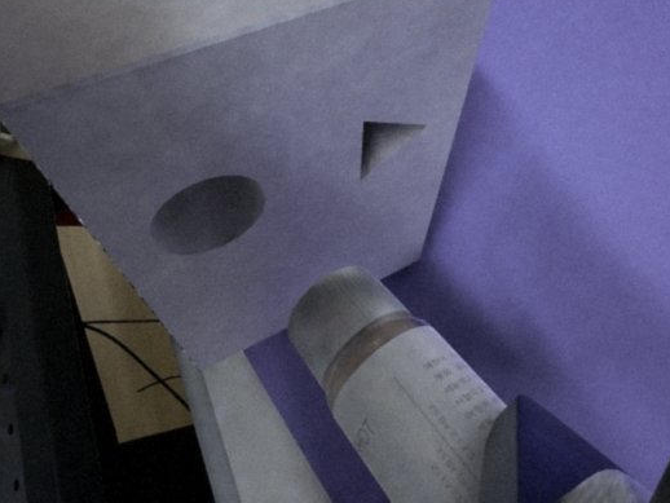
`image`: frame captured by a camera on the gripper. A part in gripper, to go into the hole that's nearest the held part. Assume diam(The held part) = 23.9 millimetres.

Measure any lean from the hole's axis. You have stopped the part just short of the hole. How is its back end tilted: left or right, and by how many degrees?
Right, 8°
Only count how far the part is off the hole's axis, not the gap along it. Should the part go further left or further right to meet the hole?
left
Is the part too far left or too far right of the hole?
right
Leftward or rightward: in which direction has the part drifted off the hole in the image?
Rightward
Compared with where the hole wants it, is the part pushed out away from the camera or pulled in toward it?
Pushed out
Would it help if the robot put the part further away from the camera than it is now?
No
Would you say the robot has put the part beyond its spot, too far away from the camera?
Yes
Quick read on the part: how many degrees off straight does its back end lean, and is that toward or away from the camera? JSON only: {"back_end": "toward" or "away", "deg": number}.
{"back_end": "toward", "deg": 10}
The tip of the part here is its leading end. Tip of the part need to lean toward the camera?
Yes
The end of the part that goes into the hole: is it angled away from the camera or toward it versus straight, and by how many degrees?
Away from the camera, 10°
